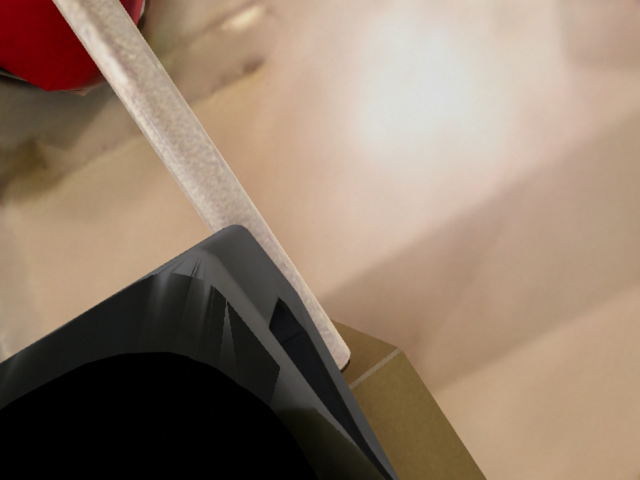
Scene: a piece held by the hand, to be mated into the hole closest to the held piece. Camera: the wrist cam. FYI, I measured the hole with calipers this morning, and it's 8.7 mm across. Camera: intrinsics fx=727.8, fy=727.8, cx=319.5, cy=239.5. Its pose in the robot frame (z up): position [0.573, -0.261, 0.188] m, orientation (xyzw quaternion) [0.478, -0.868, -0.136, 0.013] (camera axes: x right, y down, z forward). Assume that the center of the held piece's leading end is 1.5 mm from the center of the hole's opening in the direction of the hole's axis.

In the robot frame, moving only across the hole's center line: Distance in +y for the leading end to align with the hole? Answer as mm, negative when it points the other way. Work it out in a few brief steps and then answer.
Move right ≈ -1.5 mm, along [0.00, -0.95, -0.31]
Move away from the camera ≈ 3.1 mm, along [0.00, 0.31, -0.95]
y: -1.5 × -0.95 + 3.1 × 0.31 = 2.4 mm
=> +2.4
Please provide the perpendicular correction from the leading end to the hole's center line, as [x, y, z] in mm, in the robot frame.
[0.0, 2.4, -2.5]
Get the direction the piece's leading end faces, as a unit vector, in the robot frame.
[-1.00, 0.03, -0.08]
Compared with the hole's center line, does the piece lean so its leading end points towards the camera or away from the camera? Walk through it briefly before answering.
If it were straight, the piece would be seen about 72° from end-on
It's seen about 68° from end-on
Its tail end leans 72 - 68 = 4° towards the camera, so its leading end points away from the camera
=> away
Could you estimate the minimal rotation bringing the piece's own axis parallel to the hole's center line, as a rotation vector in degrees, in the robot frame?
[0, 5, 2]
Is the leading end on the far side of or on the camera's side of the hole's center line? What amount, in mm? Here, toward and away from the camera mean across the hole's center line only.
camera's side, 3.1 mm
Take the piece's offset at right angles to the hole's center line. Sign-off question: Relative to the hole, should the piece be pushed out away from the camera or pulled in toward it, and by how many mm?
Out away from the camera, 3.1 mm
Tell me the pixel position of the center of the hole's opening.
[325, 375]
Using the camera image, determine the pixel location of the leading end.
[332, 366]
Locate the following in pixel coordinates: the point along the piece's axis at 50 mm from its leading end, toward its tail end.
[126, 60]
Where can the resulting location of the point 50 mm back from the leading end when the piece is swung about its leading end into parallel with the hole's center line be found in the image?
[128, 65]
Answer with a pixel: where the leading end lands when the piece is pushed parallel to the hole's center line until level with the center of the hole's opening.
[337, 374]
